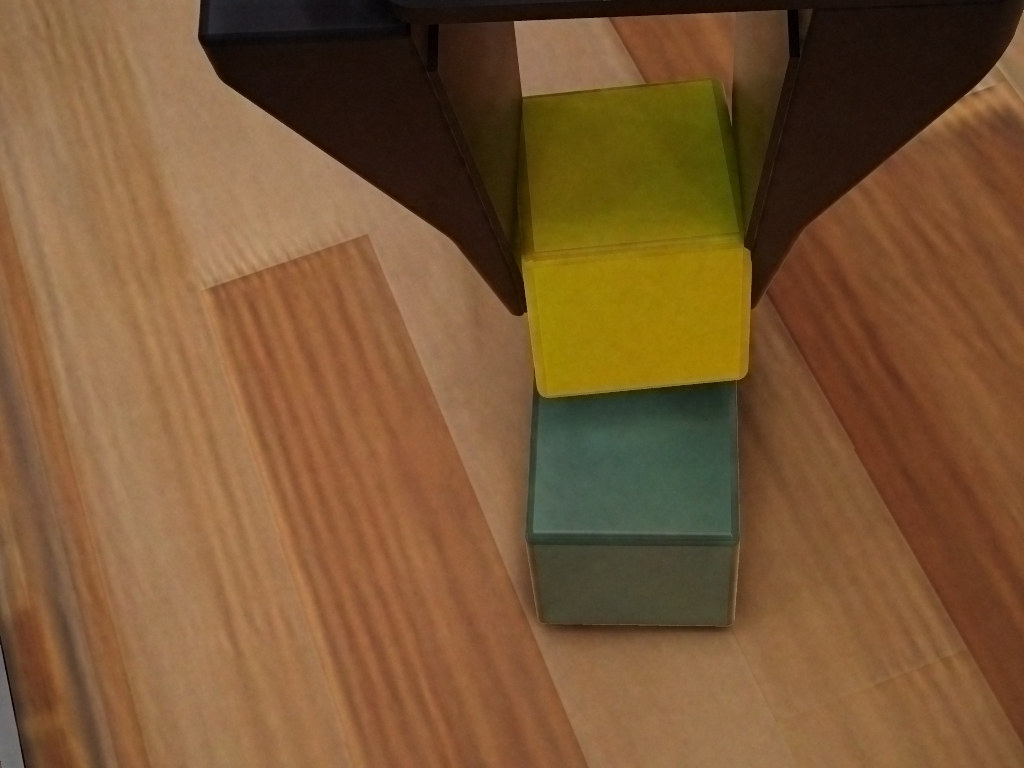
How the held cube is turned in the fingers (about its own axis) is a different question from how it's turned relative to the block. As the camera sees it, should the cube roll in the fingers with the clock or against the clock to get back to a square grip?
with the clock
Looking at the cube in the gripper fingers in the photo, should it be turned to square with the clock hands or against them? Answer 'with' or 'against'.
with
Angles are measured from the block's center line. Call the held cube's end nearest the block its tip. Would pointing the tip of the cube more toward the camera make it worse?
Yes
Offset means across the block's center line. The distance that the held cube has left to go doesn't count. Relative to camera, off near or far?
Near
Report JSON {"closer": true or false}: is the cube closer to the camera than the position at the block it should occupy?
{"closer": true}
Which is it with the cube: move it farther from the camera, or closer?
Move it farther from the camera, 2 mm.
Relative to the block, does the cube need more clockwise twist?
Yes.
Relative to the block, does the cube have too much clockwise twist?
No.
